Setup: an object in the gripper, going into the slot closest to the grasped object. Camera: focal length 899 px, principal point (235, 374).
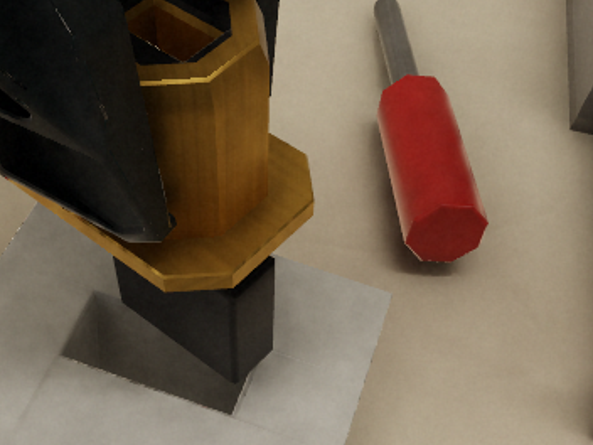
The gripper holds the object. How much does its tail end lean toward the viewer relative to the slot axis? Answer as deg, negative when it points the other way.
1

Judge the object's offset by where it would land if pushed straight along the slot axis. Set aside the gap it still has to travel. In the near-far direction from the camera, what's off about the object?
It's too far from the camera.

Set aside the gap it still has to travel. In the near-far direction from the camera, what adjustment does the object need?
Move it nearer the camera.

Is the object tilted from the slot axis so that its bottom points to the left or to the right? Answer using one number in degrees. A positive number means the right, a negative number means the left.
7

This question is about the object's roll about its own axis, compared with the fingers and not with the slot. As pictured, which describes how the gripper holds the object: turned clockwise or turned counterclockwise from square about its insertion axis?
It's held turned clockwise from square.

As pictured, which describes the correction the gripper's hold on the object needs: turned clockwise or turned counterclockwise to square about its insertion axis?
It needs to be turned counterclockwise.

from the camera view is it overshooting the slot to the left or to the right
to the right

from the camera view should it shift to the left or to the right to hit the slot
to the left

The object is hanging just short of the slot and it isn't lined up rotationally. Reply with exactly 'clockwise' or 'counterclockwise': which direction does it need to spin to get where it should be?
counterclockwise

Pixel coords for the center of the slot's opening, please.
(162, 351)

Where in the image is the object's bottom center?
(196, 325)

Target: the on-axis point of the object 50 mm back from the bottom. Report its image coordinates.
(172, 74)

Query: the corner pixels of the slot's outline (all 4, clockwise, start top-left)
(94, 292), (261, 348), (234, 415), (59, 354)

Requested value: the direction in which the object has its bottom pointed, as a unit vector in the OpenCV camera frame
[0.02, 0.54, 0.84]

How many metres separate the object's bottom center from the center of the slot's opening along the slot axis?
0.003 m

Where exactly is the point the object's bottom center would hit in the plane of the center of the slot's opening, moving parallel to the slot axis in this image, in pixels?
(194, 337)

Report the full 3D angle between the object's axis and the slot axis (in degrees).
7°
